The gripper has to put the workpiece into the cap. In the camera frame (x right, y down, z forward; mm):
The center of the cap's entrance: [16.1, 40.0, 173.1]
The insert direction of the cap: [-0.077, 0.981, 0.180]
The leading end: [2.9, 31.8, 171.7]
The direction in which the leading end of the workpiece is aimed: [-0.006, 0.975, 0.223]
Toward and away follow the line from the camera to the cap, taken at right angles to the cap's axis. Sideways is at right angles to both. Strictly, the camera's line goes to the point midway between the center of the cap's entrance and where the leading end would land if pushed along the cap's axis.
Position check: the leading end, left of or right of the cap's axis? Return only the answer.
left
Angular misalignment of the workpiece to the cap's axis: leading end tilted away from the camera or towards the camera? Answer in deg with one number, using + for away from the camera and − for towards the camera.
2.8
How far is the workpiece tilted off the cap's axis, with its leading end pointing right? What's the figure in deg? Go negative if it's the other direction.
3.9
